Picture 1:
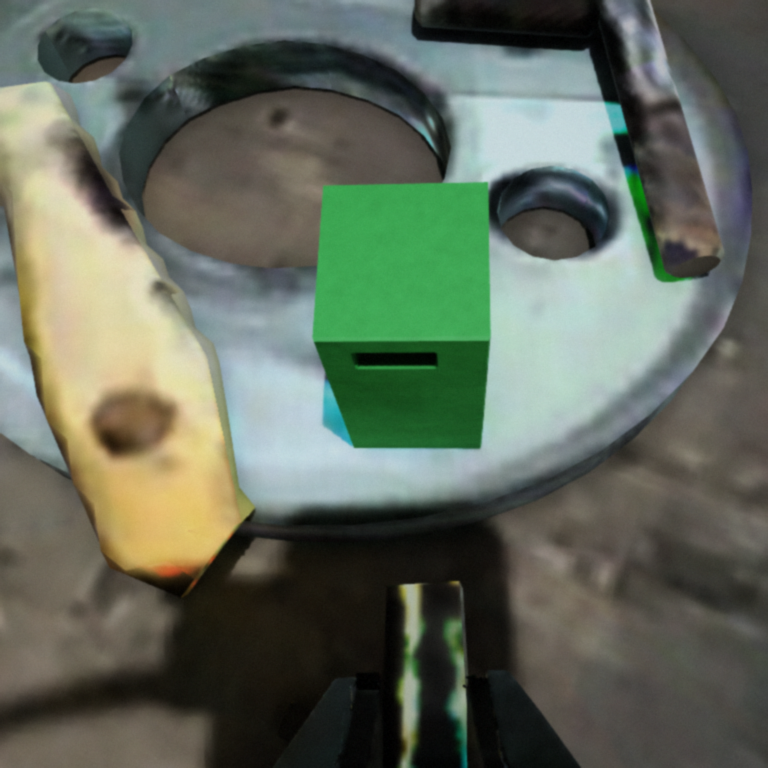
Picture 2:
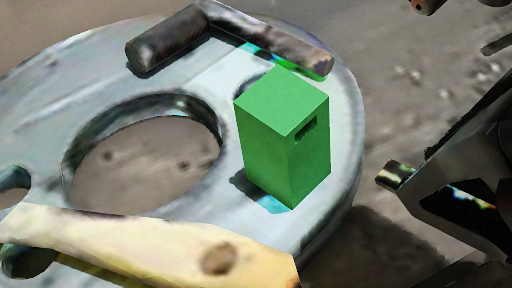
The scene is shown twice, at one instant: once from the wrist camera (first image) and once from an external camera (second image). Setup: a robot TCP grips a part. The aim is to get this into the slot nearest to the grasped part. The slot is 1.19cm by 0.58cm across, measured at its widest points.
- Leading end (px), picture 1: (425, 586)
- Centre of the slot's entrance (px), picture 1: (395, 361)
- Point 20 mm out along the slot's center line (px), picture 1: (390, 500)
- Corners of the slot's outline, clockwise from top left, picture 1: (350, 352), (437, 352), (438, 369), (355, 369)
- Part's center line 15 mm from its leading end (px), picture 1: (426, 709)
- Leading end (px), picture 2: (383, 171)
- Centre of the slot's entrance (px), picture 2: (305, 129)
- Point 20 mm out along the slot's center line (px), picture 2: (350, 158)
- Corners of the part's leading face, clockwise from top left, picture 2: (390, 157), (392, 164), (376, 184), (374, 178)
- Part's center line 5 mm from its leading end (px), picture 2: (395, 177)
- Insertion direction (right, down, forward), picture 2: [-0.73, -0.50, 0.47]
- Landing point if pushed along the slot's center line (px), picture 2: (314, 127)
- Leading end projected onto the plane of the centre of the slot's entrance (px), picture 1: (428, 368)
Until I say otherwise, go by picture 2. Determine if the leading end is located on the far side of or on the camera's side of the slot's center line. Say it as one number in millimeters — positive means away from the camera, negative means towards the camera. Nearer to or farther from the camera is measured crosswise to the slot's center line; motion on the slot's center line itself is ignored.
+5
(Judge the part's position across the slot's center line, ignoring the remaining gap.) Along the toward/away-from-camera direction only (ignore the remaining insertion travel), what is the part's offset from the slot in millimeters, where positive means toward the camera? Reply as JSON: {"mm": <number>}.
{"mm": -5}
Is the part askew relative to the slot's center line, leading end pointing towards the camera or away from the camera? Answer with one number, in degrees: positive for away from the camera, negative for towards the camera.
+7.4
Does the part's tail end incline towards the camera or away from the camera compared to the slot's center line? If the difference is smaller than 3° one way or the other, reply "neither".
Towards
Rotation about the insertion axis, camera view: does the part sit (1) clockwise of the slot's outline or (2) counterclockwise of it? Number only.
2
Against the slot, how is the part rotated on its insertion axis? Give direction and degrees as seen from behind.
Anticlockwise 8.3°
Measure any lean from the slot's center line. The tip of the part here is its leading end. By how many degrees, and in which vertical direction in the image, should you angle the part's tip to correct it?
6.3° up
